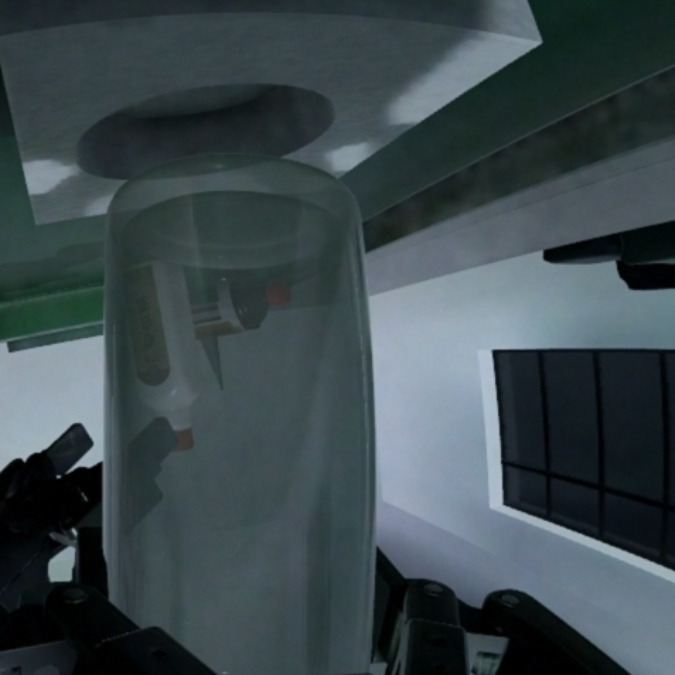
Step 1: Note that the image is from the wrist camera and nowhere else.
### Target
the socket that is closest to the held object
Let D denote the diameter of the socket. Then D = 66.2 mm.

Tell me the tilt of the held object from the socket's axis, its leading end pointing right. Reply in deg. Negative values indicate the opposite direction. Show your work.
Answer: Leading end at [230, 210]
50 mm back along its center line: [237, 395]
If it were straight, that would be at [263, 395]
The difference has a component of 24.8 px left
At about 3.91 px/mm, that's 24.8 / 3.91 = 6.3 mm
Its rear end leans asin(6.3 / 50) = 7° that way, so its leading end points right
Final answer: 7

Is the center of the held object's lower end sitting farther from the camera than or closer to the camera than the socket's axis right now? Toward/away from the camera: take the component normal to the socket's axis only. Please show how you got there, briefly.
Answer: Leading end at [230, 210], socket at [205, 138]
Gap along the axis ≈ 18.2 mm
Pushed straight in, it lands at [217, 146]
Its miss has a component of 10.4 px farther from the camera
Scale that way ≈ 1.2 px/mm
Offset = 10.4 / 1.2 = 8.7 mm
Final answer: Farther

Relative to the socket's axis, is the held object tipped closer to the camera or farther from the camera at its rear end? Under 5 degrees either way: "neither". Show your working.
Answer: If it were straight, the held object would be seen about 77° from end-on
It's seen about 64° from end-on
Its rear end leans 77 - 64 = 13° closer to the camera, so its leading end points farther from the camera
Final answer: Closer
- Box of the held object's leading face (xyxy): [109, 149, 353, 253]
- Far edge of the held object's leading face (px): [235, 254]
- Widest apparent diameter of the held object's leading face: 244 px
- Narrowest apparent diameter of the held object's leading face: 105 px
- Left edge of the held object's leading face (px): [109, 219]
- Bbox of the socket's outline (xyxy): [74, 83, 336, 180]
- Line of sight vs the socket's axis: 71 degrees
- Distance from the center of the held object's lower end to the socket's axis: 9.1 mm
